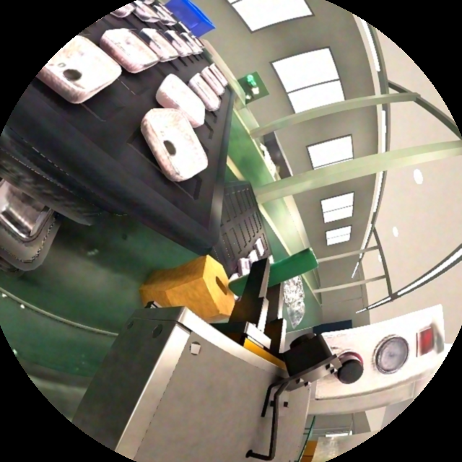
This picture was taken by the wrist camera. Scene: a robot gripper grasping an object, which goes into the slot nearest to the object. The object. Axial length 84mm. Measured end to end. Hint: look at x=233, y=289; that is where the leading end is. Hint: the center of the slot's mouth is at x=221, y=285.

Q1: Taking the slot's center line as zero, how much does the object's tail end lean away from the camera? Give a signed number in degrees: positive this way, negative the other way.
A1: -14
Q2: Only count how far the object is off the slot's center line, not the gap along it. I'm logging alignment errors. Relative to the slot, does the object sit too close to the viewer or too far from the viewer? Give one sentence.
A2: It sits too far from the viewer.
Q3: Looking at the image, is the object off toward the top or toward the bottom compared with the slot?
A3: It's off toward the bottom of the image.
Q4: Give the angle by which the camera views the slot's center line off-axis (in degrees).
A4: 70°
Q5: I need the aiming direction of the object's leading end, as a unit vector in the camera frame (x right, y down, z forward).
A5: [-0.81, 0.43, 0.40]
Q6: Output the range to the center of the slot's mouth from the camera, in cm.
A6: 15.8 cm
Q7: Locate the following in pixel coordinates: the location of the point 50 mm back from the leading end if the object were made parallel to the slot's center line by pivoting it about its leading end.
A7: x=281, y=270
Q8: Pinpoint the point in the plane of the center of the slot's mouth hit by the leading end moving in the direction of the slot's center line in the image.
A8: x=229, y=290
